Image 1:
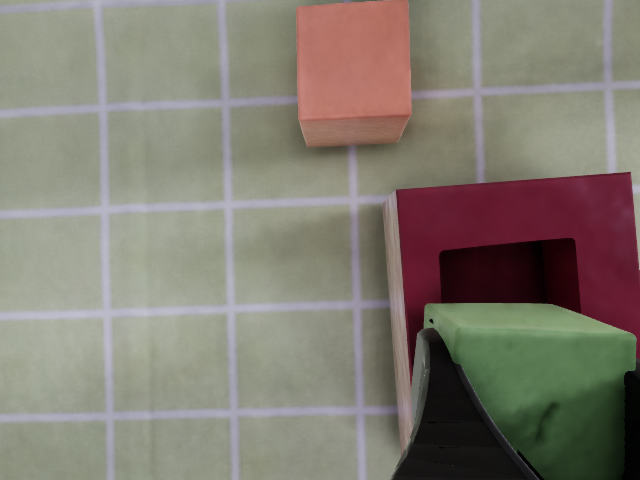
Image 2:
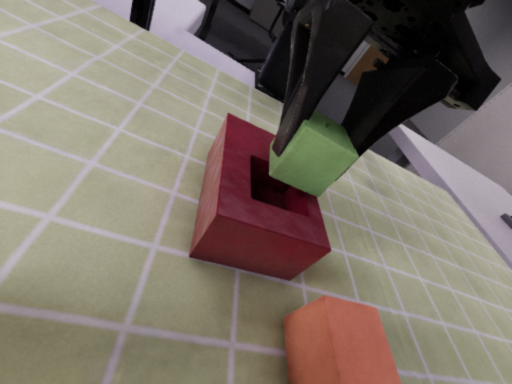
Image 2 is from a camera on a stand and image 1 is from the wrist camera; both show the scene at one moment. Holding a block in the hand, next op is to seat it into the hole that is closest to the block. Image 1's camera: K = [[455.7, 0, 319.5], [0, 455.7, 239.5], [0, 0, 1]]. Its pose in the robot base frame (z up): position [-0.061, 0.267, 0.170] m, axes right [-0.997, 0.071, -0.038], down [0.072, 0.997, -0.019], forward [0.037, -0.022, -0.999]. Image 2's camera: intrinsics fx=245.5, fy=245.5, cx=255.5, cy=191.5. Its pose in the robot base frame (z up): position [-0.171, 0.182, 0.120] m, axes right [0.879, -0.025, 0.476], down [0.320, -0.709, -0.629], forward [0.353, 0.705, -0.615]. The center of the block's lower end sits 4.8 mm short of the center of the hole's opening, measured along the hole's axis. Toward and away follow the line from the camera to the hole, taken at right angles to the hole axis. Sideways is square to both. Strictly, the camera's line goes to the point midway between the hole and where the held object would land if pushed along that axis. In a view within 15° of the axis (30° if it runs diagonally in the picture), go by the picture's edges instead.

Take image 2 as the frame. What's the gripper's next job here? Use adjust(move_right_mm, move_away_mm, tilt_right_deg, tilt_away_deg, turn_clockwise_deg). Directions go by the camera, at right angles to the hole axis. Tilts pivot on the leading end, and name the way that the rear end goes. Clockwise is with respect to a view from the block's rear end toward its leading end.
adjust(-0.7, -16.7, 0, 0, -6)
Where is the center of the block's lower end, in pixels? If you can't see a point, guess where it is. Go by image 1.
(487, 366)
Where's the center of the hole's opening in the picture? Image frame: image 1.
(510, 309)
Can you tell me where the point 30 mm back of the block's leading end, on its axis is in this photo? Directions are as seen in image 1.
(535, 404)
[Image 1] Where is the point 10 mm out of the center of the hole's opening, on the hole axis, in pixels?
(525, 315)
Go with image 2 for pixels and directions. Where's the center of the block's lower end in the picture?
(293, 169)
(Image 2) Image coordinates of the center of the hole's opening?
(279, 185)
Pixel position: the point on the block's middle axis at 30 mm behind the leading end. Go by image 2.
(323, 133)
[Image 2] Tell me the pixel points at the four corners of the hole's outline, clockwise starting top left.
(250, 153), (300, 175), (311, 219), (250, 198)
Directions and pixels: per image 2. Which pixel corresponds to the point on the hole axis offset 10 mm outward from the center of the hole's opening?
(288, 173)
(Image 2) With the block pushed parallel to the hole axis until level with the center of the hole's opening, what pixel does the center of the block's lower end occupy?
(289, 174)
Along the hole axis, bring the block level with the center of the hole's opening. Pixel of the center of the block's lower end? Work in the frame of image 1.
(481, 361)
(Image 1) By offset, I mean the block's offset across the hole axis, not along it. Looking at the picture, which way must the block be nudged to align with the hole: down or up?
Up
